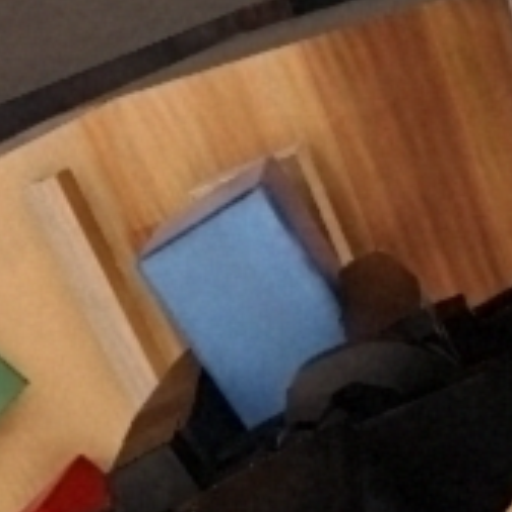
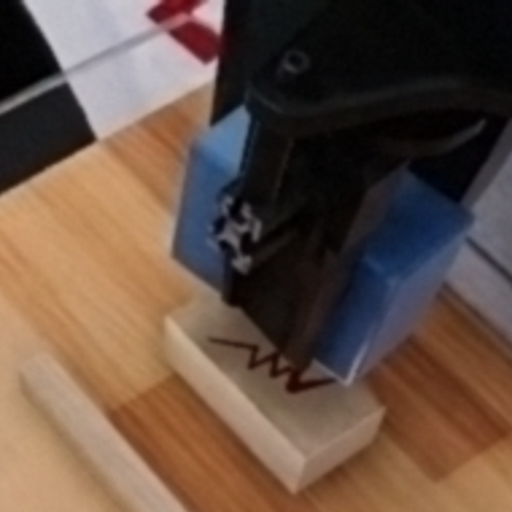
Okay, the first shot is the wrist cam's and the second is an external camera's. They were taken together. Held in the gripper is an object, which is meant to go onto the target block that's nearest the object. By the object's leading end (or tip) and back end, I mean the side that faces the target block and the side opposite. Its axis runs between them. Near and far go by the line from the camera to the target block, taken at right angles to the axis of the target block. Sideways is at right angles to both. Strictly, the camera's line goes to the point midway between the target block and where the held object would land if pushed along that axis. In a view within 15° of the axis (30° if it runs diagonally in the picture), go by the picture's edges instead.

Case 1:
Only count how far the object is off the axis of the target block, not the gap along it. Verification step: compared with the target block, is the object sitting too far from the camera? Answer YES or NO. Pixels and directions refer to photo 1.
NO

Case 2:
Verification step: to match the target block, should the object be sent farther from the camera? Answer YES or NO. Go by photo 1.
YES

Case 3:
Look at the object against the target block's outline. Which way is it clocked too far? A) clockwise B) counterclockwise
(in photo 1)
B

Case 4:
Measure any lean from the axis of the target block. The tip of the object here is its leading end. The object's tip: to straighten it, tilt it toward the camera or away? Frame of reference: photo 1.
Toward, by 5°.

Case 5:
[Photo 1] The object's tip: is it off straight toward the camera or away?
Away, by 5°.

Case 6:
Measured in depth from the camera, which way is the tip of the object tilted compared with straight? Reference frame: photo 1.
Away from the camera

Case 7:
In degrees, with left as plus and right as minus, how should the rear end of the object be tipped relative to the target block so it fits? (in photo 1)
+3°

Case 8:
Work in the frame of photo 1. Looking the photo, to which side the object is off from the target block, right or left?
Right

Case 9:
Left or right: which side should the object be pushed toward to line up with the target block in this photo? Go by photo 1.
left

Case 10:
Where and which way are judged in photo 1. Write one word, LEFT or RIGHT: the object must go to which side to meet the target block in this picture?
LEFT
